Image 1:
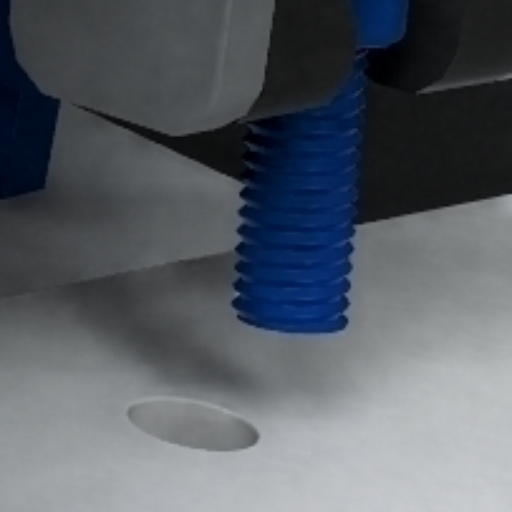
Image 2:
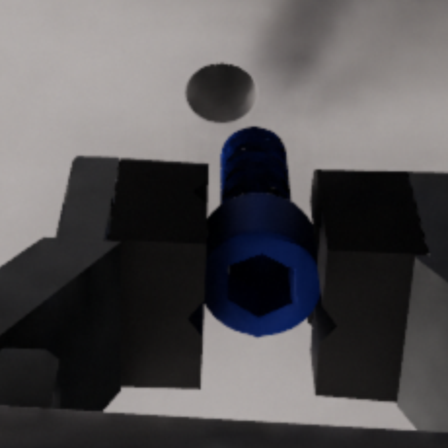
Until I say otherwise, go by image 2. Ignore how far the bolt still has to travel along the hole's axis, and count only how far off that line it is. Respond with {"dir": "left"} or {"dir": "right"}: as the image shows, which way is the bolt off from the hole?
{"dir": "right"}
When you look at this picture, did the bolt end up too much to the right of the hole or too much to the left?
right
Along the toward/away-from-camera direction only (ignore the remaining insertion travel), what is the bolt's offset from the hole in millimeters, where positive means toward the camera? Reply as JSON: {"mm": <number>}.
{"mm": -3.4}
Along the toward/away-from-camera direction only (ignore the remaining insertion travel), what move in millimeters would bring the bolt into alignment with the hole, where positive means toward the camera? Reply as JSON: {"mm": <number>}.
{"mm": 3.4}
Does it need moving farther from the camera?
No.
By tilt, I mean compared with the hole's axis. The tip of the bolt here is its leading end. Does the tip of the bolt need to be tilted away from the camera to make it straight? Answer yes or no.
no
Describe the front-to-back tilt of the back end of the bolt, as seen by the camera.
Leaning toward the camera
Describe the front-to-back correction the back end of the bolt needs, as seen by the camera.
Leaning away from the camera
